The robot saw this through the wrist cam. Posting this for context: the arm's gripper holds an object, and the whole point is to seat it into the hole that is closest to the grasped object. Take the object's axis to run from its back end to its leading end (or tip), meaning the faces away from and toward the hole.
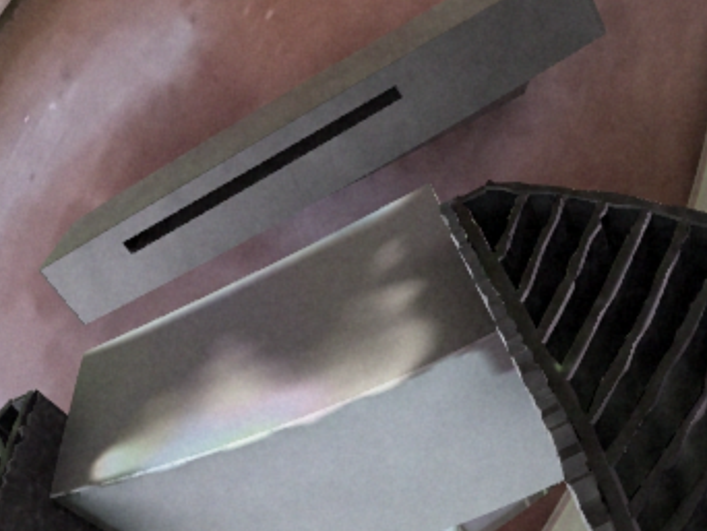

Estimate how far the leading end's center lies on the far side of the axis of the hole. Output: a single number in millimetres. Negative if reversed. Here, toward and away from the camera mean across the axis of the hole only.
5.2

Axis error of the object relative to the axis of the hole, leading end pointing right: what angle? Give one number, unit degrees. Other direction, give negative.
-3

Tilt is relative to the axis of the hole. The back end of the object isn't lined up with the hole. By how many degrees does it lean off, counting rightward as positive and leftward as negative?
+3°

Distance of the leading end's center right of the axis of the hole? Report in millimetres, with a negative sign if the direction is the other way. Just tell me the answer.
-0.1

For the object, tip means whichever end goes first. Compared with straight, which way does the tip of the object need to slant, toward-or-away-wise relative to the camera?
Away from the camera

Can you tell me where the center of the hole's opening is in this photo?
[255, 175]

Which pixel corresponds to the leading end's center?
[239, 285]

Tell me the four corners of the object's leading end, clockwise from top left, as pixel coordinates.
[84, 351], [428, 181], [434, 193], [92, 358]

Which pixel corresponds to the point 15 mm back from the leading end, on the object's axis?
[236, 368]

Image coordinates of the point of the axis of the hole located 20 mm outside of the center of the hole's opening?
[248, 226]

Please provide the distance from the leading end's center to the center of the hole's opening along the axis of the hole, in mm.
27.6 mm

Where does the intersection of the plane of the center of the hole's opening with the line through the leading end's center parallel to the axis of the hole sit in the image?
[250, 202]
